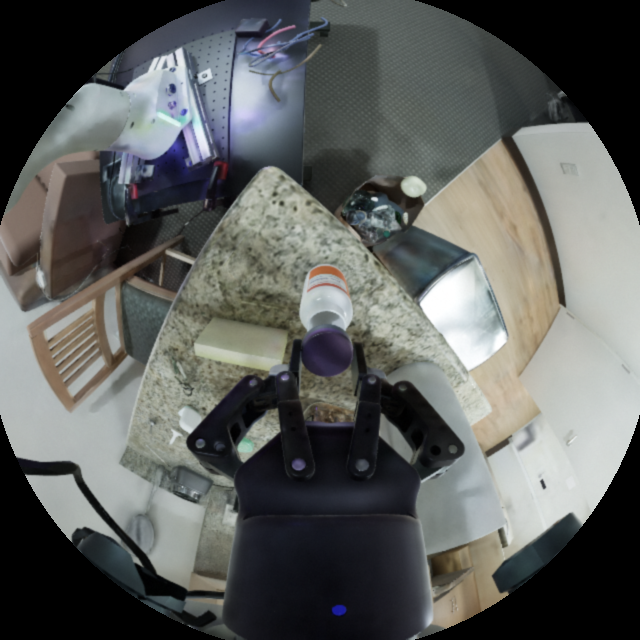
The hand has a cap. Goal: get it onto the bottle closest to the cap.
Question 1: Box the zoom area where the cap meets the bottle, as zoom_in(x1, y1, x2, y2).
zoom_in(280, 300, 380, 400)
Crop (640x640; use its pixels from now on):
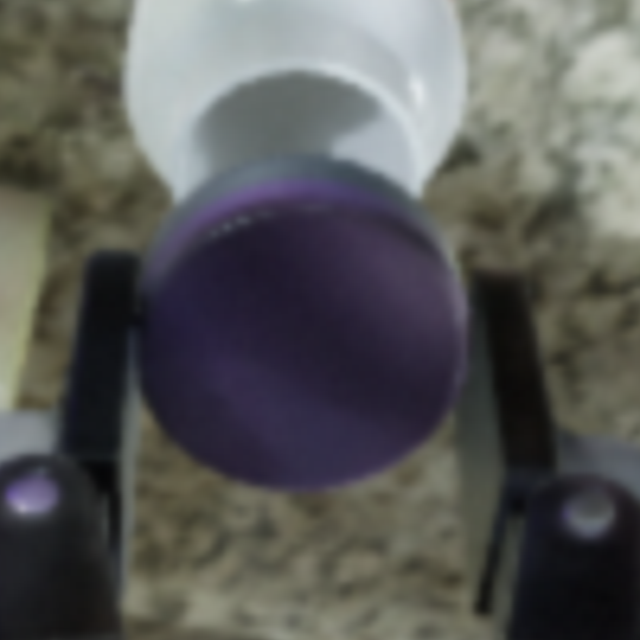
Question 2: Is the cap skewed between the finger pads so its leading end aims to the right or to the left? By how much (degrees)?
left, 1°
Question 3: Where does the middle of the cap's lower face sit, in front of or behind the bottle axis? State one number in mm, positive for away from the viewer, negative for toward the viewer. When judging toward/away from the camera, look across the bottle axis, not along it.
4
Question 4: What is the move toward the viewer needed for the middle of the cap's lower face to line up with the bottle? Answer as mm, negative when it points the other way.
4
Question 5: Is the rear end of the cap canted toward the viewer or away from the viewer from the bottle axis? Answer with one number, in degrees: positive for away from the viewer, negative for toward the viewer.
-9
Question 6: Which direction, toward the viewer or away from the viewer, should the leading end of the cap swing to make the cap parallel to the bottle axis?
toward
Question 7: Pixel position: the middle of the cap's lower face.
(298, 301)
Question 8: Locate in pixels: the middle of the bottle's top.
(297, 172)
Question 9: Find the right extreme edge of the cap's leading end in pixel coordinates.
(458, 294)
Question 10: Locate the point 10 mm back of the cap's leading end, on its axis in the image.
(301, 342)
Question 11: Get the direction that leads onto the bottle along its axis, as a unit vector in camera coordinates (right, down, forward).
[0.01, -0.52, 0.86]
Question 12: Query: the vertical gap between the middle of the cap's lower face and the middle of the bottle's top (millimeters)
22 mm
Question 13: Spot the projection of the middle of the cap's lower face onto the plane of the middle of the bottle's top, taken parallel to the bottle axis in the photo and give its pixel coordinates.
(296, 200)
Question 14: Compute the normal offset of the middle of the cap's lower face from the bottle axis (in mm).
4 mm
